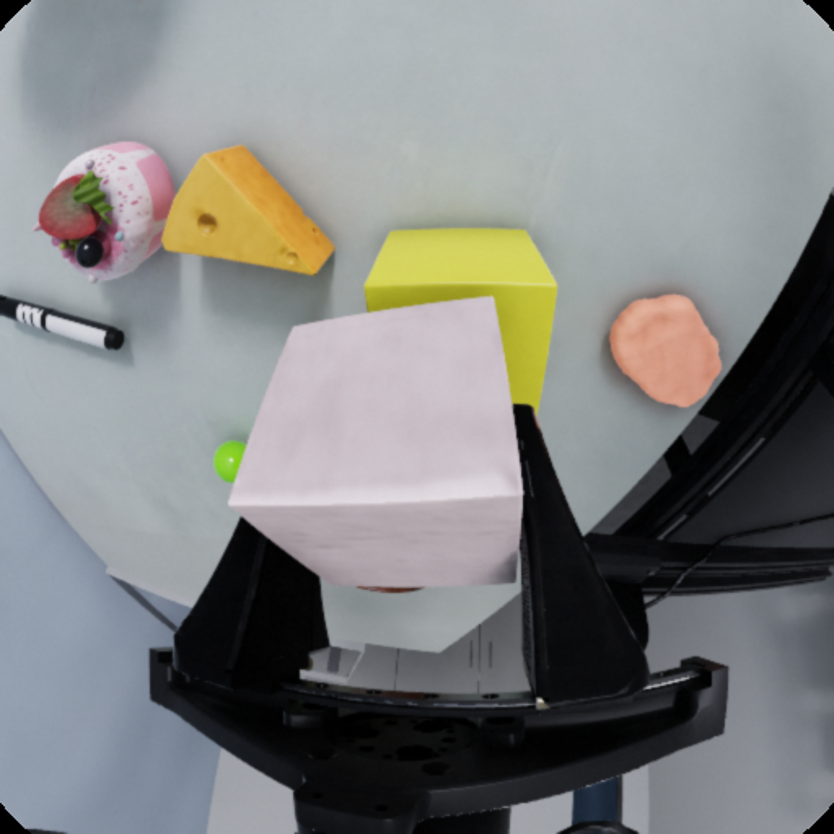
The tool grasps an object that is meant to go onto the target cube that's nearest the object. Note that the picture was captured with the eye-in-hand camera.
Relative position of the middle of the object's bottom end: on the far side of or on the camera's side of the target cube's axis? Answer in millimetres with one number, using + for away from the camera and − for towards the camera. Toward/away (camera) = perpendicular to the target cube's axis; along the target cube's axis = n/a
+3.7
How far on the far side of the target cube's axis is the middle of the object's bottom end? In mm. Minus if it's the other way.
+3.7
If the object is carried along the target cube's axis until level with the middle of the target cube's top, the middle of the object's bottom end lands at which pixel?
[411, 367]
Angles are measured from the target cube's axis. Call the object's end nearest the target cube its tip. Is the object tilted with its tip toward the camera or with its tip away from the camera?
It's tilted 7.3° with its tip toward the camera.
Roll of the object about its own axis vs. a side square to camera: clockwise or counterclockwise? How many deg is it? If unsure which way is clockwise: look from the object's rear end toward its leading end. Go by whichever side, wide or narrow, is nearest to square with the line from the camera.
counterclockwise, 15.6°
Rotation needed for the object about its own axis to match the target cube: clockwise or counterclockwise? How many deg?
clockwise, 7.3°
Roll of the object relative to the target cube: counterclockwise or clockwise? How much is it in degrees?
counterclockwise, 7.3°
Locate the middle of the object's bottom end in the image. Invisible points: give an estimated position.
[409, 381]
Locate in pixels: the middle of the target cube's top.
[461, 362]
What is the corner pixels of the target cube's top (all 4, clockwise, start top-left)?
[361, 284], [559, 283], [536, 425], [384, 424]
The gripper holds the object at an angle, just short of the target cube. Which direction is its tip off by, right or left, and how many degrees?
Left, 1.9 degrees
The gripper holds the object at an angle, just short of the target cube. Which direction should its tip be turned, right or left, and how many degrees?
Right, 1.9 degrees
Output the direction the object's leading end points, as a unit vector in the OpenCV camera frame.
[0.04, -0.77, 0.63]
